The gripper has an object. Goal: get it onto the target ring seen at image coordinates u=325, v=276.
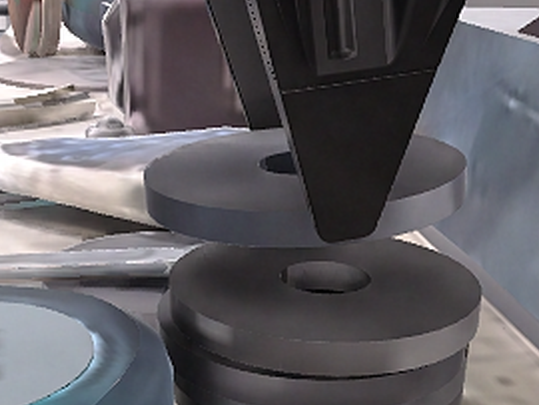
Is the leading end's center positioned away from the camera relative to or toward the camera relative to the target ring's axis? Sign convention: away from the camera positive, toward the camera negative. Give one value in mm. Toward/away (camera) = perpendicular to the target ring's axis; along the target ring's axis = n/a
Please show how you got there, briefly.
Leading end at (305, 193), target ring at (325, 276)
Gap along the axis ≈ 19.4 mm
Pushed straight on, it lands at (302, 270)
Its miss has a component of 5.0 px away from the camera
Scale that way ≈ 1.47 px/mm
Offset = 5.0 / 1.47 = 3.4 mm
Answer: 3.4
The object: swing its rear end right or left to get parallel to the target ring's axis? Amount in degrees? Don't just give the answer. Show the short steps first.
Leading end at (305, 193)
10 mm back along its center line: (304, 151)
If it were straight, that would be at (307, 151)
The difference has a component of 3.5 px left
At about 4.33 px/mm, that's 3.5 / 4.33 = 0.8 mm
Its rear end leans asin(0.8 / 10) = 5° that way, so its leading end points right
Answer: right, 5 degrees
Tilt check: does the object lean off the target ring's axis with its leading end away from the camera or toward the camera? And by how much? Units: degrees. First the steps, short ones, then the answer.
Leading end at (305, 193)
10 mm back along its center line: (304, 151)
If it were straight, that would be at (307, 151)
The difference has a component of 0.2 px toward the camera
At about 1.0 px/mm, that's 0.2 / 1.0 = 0.2 mm
Its rear end leans asin(0.2 / 10) = 1° that way, so its leading end points away from the camera
Answer: away, 1 degree
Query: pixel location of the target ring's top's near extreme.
(324, 342)
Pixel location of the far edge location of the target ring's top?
(326, 228)
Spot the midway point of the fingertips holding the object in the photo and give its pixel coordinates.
(310, 185)
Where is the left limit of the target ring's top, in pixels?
(169, 269)
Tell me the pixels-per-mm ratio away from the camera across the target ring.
1.5
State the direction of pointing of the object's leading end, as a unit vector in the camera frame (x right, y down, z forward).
[0.04, 0.92, 0.38]
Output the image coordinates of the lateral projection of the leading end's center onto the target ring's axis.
(329, 198)
